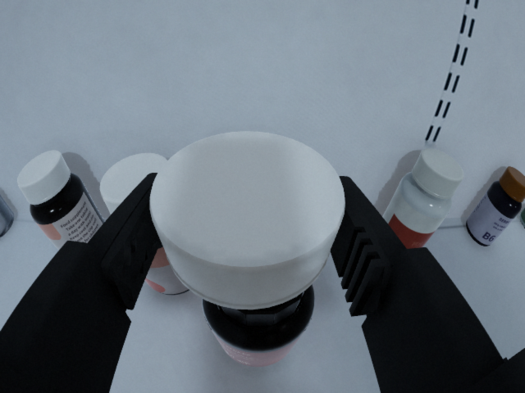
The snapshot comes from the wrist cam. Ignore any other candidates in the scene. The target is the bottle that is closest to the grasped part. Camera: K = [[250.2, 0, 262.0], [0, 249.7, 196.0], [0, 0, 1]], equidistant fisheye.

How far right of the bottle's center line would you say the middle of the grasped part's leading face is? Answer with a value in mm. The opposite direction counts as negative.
-4
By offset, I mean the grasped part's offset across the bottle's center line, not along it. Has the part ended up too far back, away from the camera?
No
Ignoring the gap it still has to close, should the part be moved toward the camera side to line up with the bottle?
No
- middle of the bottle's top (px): [259, 267]
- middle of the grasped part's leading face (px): [247, 229]
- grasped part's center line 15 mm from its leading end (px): [247, 192]
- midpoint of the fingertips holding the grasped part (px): [248, 198]
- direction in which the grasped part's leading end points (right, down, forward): [-0.04, 0.71, 0.70]
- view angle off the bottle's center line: 29°
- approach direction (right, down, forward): [-0.03, 0.71, 0.70]
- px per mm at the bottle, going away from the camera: 2.1
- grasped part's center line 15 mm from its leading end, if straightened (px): [246, 192]
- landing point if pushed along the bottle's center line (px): [249, 280]
